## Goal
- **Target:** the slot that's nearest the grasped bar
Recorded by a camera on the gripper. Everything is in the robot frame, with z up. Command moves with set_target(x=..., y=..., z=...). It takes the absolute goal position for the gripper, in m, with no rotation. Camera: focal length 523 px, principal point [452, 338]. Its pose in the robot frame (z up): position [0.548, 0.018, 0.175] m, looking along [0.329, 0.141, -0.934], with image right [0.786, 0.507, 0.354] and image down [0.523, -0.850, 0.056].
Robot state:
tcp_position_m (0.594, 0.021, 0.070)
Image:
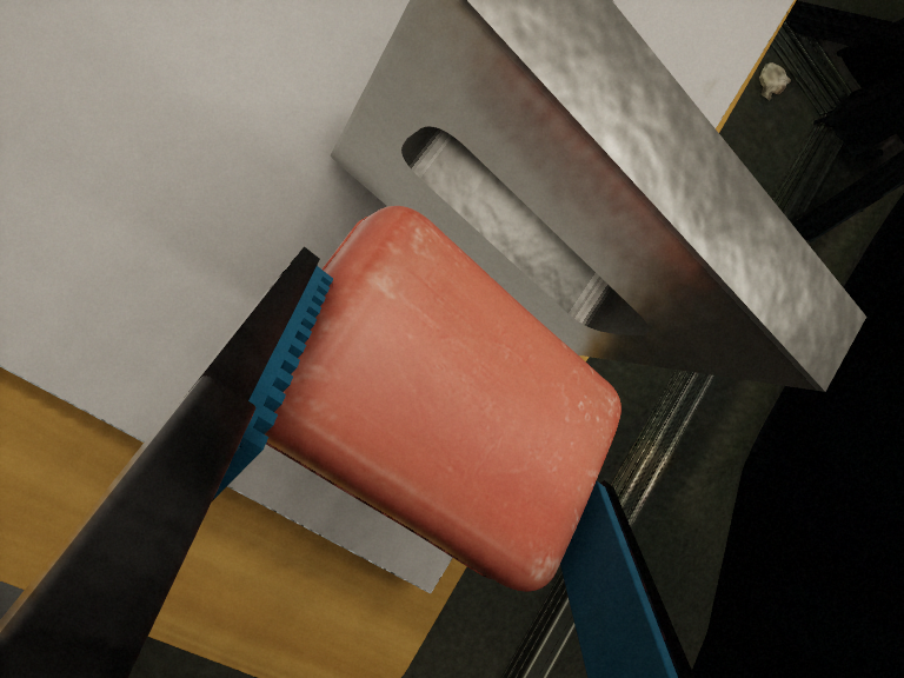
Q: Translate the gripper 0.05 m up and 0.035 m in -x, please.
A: set_target(x=0.559, y=0.021, z=0.120)

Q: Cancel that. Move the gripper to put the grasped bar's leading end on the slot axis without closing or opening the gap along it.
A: set_target(x=0.593, y=0.021, z=0.059)
